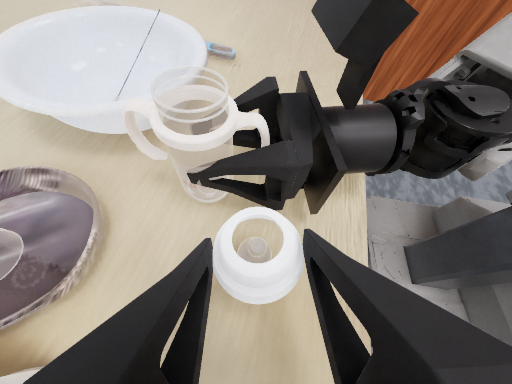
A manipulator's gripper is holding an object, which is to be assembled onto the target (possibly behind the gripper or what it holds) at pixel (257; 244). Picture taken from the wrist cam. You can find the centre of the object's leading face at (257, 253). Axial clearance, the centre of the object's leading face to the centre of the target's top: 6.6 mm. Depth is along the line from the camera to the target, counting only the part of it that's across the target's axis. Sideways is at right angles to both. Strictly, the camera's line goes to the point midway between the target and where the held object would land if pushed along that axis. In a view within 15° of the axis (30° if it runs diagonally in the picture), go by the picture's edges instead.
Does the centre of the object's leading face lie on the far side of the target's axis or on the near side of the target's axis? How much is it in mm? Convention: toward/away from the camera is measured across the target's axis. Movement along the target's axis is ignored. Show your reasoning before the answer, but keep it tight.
Leading end at (257, 253), target at (257, 244)
Gap along the axis ≈ 6.6 mm
Pushed straight on, it lands at (256, 256)
Its miss has a component of 11.3 px to the near side
Scale that way ≈ 1.63 px/mm
Offset = 11.3 / 1.63 = 6.9 mm
=> near side, 6.9 mm

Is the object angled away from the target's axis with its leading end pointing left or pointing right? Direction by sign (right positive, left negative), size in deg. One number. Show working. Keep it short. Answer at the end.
Leading end at (257, 253)
20 mm back along its center line: (257, 239)
If it were straight, that would be at (262, 243)
The difference has a component of 5.3 px left
At about 2.04 px/mm, that's 5.3 / 2.04 = 2.6 mm
Its rear end leans asin(2.6 / 20) = 7° that way, so its leading end points right
=> 7

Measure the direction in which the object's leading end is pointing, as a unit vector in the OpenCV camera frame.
[0.01, 0.59, 0.81]
